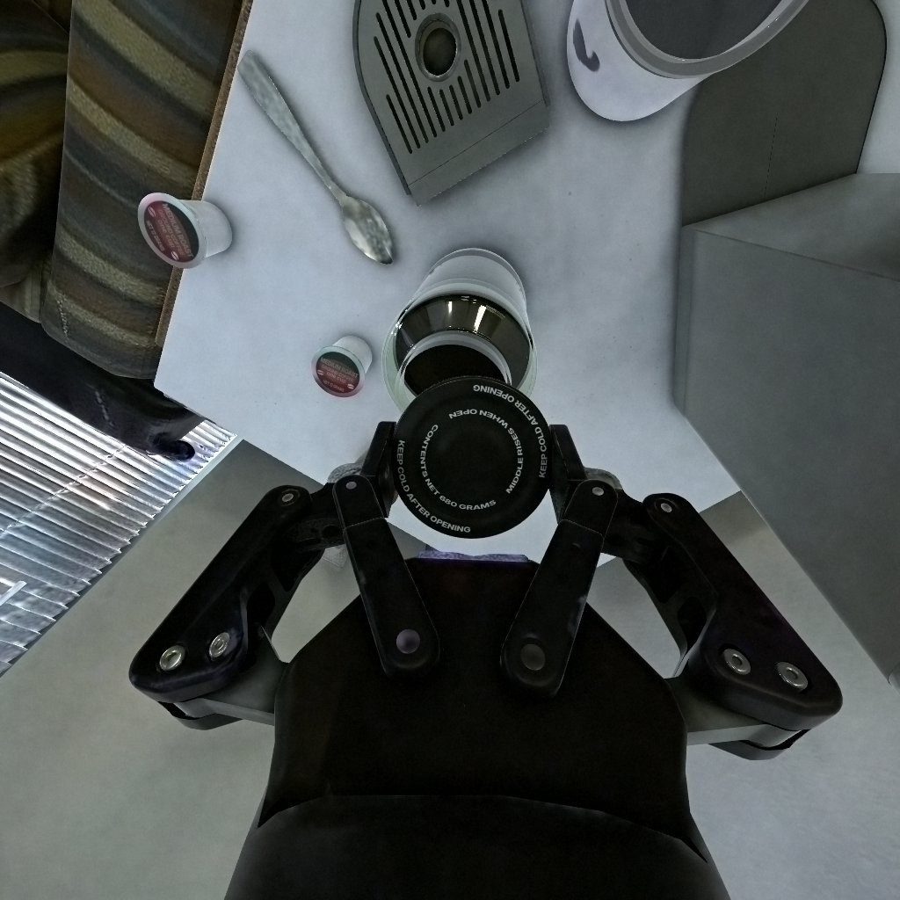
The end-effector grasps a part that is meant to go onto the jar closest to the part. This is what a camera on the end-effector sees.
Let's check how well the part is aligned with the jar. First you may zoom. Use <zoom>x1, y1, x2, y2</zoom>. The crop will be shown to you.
<zoom>330, 280, 600, 550</zoom>
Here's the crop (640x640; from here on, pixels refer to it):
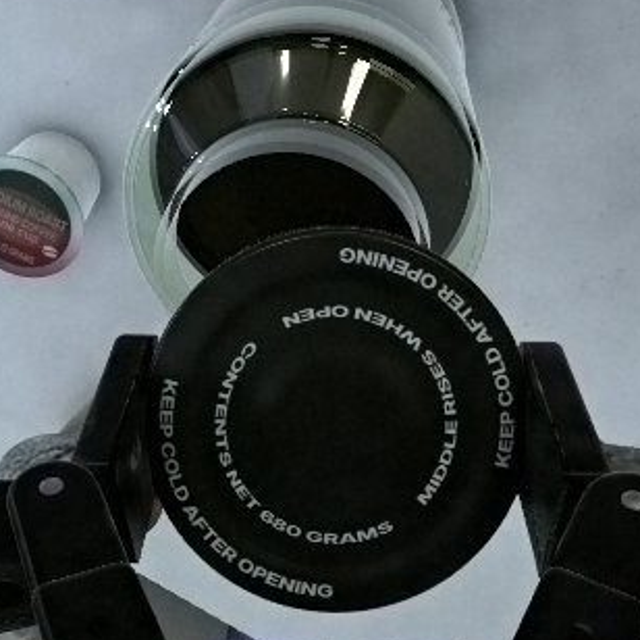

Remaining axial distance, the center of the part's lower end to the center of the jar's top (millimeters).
42.2 mm

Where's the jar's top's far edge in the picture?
(276, 392)

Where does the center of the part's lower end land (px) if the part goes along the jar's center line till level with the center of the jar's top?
(345, 301)

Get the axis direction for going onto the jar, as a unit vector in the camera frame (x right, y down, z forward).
[0.10, -0.59, 0.80]

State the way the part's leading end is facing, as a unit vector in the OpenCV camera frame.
[0.04, -0.15, 0.99]

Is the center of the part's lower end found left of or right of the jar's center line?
right

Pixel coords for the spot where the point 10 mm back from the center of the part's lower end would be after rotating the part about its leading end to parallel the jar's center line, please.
(330, 453)

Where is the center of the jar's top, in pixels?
(290, 278)

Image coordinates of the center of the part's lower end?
(334, 417)

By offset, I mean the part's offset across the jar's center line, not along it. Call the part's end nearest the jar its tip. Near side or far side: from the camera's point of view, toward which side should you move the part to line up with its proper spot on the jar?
Near side

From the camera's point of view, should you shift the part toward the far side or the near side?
The near side

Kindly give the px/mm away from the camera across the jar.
4.1

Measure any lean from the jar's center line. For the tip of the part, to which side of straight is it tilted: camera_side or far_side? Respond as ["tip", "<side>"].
["tip", "far_side"]

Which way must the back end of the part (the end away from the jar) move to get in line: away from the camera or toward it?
Away from the camera
